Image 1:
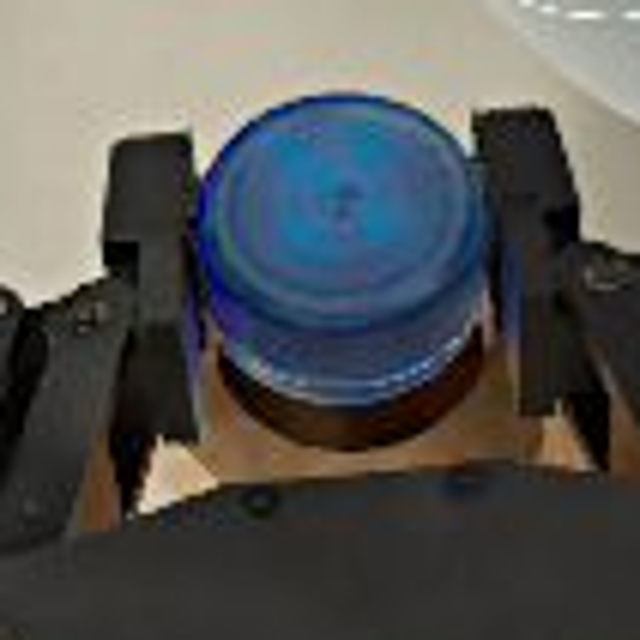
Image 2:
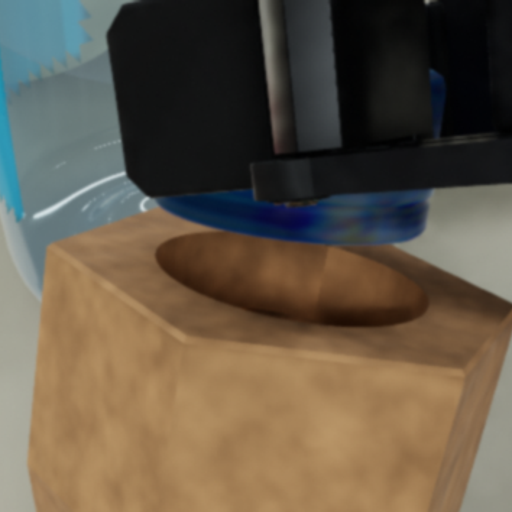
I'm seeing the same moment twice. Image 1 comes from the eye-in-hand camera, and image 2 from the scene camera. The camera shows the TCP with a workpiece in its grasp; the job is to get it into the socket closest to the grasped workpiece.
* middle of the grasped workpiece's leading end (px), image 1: (344, 283)
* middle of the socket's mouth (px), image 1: (350, 322)
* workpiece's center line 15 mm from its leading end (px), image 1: (340, 211)
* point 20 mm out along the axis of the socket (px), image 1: (345, 244)
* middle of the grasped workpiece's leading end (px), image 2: (289, 213)
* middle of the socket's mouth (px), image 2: (292, 274)
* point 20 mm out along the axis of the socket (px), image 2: (327, 100)
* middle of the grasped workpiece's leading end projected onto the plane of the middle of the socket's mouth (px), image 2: (278, 270)
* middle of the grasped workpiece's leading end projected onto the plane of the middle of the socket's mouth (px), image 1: (345, 309)

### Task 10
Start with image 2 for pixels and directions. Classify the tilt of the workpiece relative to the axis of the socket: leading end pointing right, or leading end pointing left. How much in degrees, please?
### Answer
right, 4°

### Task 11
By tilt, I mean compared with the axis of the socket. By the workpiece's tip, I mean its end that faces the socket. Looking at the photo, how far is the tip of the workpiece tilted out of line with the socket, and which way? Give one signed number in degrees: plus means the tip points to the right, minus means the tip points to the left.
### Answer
4°

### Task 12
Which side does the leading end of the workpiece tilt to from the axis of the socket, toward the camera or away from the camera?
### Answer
toward

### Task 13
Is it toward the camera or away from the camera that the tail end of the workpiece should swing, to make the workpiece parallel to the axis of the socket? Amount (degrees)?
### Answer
toward, 3°

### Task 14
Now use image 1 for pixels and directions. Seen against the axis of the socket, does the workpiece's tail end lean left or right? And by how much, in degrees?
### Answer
right, 1°

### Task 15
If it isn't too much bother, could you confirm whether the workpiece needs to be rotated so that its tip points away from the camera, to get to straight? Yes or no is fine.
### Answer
Yes

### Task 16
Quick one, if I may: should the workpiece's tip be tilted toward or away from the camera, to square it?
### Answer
Away
